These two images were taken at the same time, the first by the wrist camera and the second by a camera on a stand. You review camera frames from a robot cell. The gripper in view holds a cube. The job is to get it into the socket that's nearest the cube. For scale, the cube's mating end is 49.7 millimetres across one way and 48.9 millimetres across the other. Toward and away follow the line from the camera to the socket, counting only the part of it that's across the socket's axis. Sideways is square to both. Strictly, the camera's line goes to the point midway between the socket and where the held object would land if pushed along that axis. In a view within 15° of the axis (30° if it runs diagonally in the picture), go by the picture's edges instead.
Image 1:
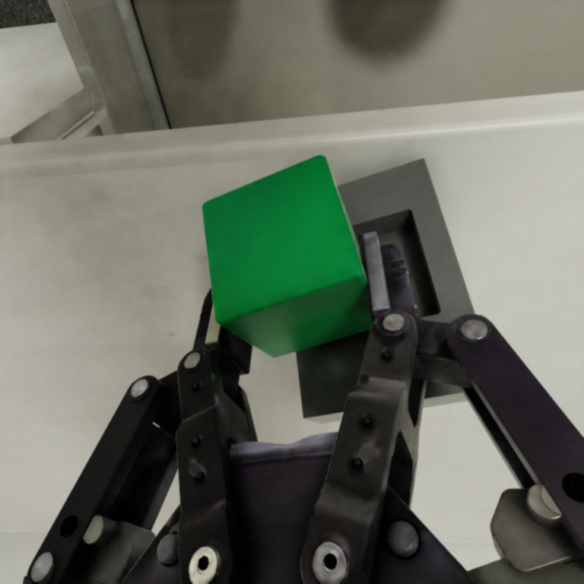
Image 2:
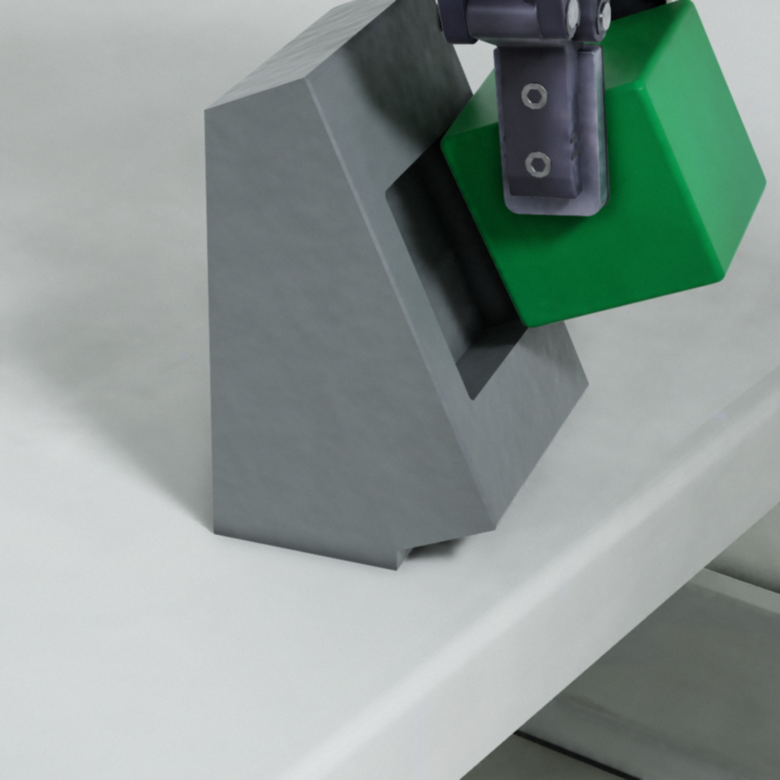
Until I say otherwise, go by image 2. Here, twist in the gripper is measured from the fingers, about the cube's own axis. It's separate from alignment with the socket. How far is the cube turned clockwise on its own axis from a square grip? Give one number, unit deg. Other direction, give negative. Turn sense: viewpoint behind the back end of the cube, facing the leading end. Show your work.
Across its leading end, its midline runs from (468, 96) to (552, 282)
Square in the fingers, that would run from (472, 92) to (548, 288)
So it's rolled about 7° anticlockwise
Answer: -7
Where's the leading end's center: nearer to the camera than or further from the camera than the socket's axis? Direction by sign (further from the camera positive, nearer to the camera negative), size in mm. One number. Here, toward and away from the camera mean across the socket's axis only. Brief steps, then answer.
Image 2: leading end at (511, 191), socket at (465, 255)
Image 1: leading end at (313, 290), socket at (366, 272)
Let g be the gap along the axis, d the offset away from image 2's camera, and s the offset downward in image 2
s ≈ -11.3 mm
In image 2 it looks 14.0 mm out along the axis: 0.9 g + 0.43 d = 14.0
In image 1 it looks -24.0 mm across the axis (right is positive): -0.9 d + 0.44 s = -24.0
Solving: g = 5.5 mm, d = 21.1 mm
Answer: 21.1
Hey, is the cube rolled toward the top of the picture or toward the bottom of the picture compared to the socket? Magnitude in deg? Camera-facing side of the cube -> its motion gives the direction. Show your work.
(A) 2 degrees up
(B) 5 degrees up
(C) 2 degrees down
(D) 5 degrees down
Across its leading end, its midline runs from (468, 96) to (552, 282)
Matched to the socket, that would run from (471, 93) to (549, 287)
So it's rolled about 5° toward the bottom of the picture
Answer: D
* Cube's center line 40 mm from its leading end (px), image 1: (281, 247)
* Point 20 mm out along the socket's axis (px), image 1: (357, 251)
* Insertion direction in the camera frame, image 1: [0.35, 0.37, 0.86]
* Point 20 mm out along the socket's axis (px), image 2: (545, 233)
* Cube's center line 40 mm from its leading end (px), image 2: (668, 147)
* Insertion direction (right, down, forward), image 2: [-0.86, 0.21, 0.47]
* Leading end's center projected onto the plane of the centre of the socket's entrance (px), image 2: (490, 197)
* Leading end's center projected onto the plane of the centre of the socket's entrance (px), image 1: (317, 295)
